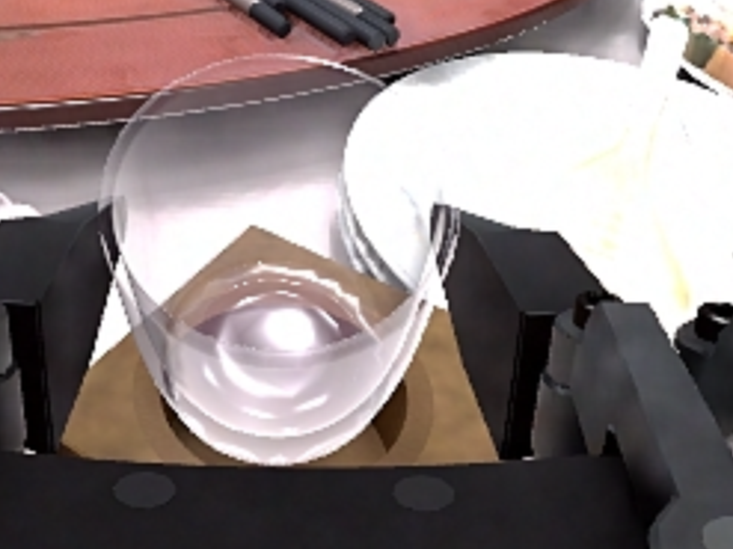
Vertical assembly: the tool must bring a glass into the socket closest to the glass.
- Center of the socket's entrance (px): (284, 388)
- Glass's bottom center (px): (275, 357)
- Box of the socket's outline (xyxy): [159, 304, 407, 489]
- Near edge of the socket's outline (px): (273, 488)
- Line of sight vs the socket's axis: 41 degrees
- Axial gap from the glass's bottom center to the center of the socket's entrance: 10.3 mm
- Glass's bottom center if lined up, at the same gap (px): (288, 358)
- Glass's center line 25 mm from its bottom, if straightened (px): (284, 272)
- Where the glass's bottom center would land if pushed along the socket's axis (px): (272, 388)
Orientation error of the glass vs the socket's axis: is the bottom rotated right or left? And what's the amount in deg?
Right, 2 degrees
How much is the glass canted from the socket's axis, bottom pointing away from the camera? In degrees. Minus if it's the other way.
22
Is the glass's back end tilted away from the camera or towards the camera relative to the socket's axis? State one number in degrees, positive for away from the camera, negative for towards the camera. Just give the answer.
-22
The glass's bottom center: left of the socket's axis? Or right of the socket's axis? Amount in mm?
Left, 2.7 mm
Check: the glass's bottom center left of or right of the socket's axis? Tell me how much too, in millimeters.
Left, 2.7 mm
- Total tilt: 22 degrees
